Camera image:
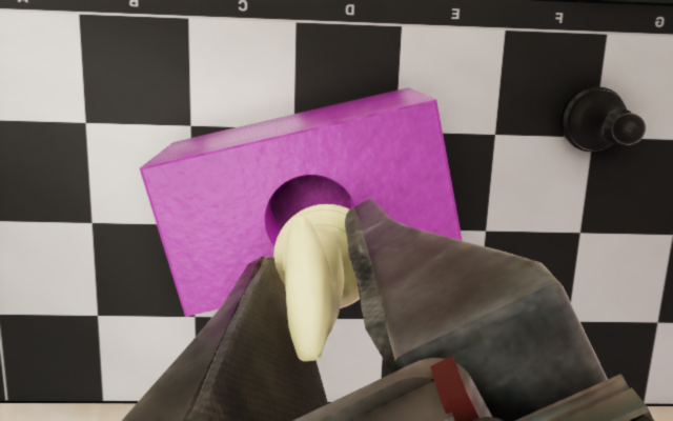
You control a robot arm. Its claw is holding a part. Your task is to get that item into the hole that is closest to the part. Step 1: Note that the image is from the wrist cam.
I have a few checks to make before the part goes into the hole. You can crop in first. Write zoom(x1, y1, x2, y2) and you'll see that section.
zoom(200, 70, 510, 380)
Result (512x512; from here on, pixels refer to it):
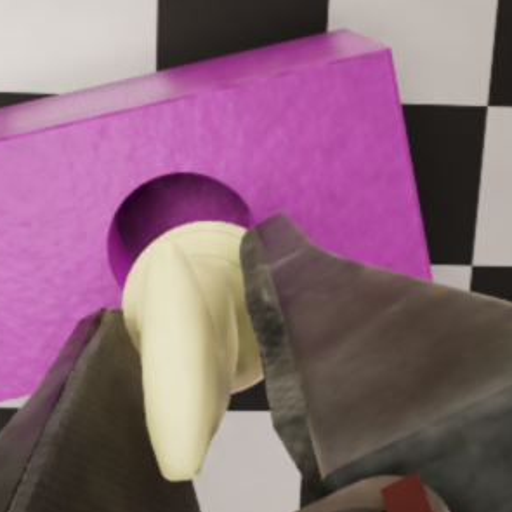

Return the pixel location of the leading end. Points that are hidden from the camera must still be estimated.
(210, 306)

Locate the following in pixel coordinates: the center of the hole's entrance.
(183, 247)

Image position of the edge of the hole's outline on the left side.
(107, 253)

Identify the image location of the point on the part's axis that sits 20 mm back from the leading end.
(193, 335)

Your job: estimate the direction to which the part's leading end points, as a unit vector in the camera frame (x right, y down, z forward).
[0.10, -0.12, 0.99]

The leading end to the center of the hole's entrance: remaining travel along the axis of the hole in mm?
30 mm

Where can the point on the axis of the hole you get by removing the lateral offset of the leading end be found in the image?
(186, 302)

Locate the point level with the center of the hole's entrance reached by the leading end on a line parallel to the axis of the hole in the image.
(204, 250)

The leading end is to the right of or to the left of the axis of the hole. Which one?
right

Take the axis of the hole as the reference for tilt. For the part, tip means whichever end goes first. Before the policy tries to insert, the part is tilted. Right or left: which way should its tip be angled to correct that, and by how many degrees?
Left, 8 degrees

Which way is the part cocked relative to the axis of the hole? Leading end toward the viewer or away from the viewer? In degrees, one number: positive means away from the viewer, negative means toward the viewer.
9

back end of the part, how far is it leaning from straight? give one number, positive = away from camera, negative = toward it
-9°
